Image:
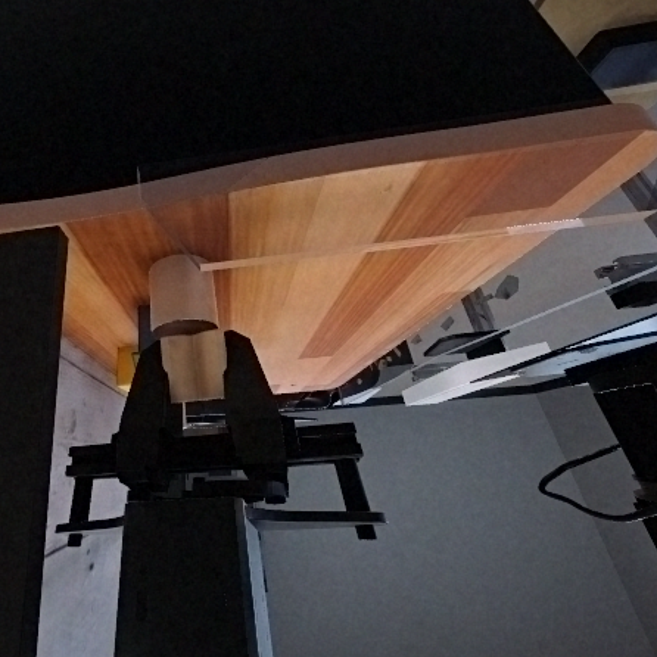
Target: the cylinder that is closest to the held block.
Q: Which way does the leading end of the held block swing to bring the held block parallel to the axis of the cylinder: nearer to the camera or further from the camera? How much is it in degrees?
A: 10° further

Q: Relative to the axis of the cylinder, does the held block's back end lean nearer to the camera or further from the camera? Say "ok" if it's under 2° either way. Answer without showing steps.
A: Further

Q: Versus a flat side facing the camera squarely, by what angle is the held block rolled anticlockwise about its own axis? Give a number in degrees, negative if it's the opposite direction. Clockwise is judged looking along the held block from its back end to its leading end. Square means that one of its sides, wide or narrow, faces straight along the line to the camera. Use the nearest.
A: 8

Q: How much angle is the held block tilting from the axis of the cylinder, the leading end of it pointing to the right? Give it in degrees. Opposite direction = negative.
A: -2

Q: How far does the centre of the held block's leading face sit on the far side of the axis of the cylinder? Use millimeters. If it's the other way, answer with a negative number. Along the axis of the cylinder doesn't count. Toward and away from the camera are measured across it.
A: -4

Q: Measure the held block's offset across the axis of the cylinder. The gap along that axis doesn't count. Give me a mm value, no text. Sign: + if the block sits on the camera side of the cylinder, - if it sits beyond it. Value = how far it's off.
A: 4
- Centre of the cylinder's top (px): (185, 333)
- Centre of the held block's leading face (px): (195, 337)
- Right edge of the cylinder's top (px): (219, 330)
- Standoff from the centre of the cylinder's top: 4 mm
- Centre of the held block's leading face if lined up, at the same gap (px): (185, 341)
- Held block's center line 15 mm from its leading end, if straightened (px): (198, 373)
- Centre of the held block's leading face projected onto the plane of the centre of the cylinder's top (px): (194, 328)
